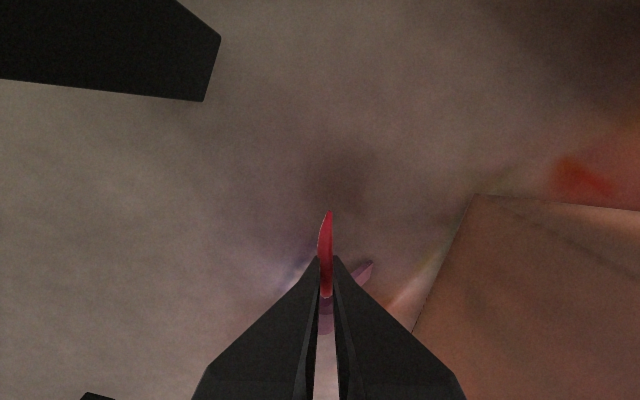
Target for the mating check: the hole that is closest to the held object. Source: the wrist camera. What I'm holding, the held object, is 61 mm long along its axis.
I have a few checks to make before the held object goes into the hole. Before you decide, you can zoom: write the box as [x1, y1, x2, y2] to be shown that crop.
[260, 240, 360, 340]
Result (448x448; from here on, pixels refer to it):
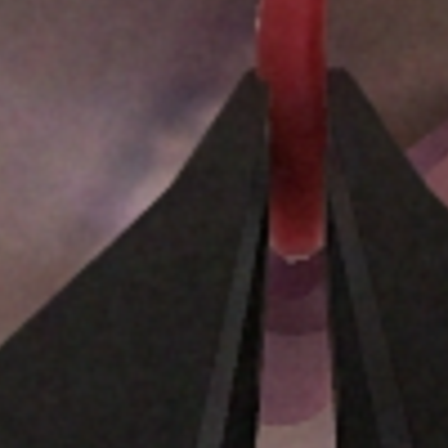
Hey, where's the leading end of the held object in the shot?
(295, 249)
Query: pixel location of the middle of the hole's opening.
(286, 267)
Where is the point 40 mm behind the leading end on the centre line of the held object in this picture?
(295, 19)
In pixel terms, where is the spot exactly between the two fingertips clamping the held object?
(297, 105)
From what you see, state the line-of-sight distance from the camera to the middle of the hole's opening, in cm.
14.6 cm
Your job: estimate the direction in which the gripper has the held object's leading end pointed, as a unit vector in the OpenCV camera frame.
[0.01, 0.90, 0.44]
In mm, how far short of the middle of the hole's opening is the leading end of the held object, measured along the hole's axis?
9.9 mm
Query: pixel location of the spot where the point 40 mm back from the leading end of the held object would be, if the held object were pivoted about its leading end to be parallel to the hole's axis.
(332, 11)
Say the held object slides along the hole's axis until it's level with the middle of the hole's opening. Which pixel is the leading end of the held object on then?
(288, 298)
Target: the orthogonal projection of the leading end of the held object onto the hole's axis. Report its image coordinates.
(294, 219)
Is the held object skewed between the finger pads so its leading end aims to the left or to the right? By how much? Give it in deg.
right, 0.5°
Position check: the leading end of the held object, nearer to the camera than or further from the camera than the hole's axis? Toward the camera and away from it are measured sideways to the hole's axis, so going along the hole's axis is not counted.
nearer
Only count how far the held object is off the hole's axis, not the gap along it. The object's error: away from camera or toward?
Toward the camera.
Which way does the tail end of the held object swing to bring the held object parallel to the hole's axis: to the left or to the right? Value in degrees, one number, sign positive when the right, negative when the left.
6.0
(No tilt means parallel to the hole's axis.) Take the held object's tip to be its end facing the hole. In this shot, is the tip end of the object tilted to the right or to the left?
It's tilted to the right.
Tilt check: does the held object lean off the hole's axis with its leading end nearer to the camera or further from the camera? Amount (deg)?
further, 3.5°
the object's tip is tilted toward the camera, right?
no
